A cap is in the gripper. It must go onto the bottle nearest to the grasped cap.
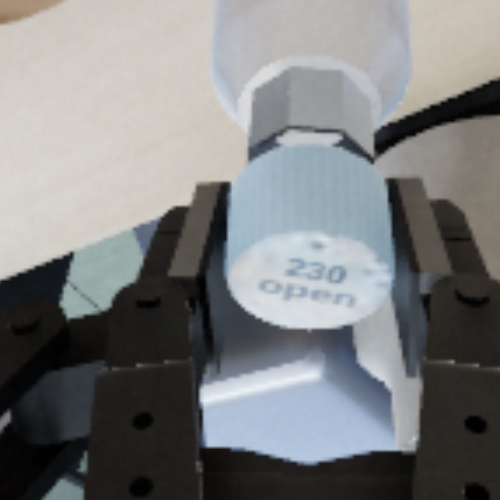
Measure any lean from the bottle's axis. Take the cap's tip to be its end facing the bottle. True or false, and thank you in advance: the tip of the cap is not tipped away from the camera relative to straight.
False
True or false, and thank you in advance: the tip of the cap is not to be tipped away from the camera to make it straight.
True
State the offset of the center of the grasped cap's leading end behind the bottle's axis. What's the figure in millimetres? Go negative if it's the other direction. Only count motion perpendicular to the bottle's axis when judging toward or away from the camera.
+5
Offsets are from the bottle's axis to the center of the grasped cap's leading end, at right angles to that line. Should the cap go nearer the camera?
Yes
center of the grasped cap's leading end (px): (308, 200)
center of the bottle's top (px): (308, 171)
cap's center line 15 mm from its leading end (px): (308, 254)
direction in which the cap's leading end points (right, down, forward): [0.07, -0.70, 0.71]
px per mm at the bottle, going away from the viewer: 3.1
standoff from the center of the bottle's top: 4 mm
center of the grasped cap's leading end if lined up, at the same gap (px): (308, 185)
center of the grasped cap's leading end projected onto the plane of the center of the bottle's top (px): (308, 186)
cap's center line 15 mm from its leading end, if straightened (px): (307, 257)
